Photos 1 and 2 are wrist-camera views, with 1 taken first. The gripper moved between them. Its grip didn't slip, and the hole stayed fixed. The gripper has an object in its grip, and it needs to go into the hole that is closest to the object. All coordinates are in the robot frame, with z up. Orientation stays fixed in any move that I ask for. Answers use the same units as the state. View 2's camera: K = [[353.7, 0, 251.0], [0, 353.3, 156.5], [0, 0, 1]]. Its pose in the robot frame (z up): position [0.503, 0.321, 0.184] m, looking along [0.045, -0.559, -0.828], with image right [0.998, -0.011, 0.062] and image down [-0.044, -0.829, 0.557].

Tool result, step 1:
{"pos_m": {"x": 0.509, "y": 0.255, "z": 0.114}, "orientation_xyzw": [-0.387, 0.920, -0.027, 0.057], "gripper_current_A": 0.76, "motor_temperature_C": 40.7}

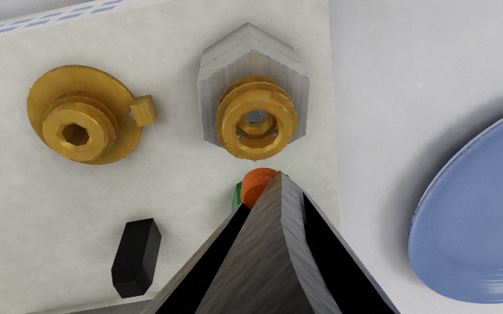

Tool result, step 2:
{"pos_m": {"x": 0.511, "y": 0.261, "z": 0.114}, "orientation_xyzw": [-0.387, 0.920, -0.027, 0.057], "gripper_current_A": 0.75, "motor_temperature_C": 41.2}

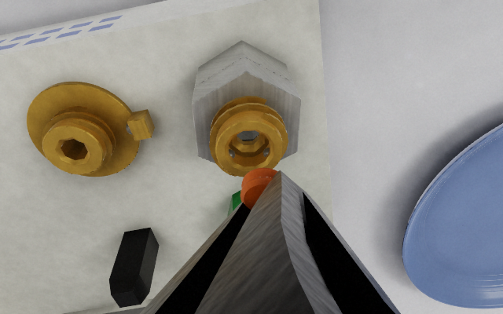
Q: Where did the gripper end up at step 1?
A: {"x": 0.509, "y": 0.255, "z": 0.114}
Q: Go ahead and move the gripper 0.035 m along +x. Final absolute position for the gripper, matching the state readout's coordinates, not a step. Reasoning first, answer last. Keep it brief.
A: Now at {"x": 0.511, "y": 0.261, "z": 0.114}
Move by {"x": 0.035, "y": 0.000, "z": 0.000}
x: 0.511 + 0.035 = 0.546
y: 0.261 + 0.000 = 0.261
z: 0.114 + 0.000 = 0.114
=> {"x": 0.546, "y": 0.261, "z": 0.114}
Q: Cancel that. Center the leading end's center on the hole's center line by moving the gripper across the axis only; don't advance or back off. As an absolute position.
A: {"x": 0.508, "y": 0.263, "z": 0.114}
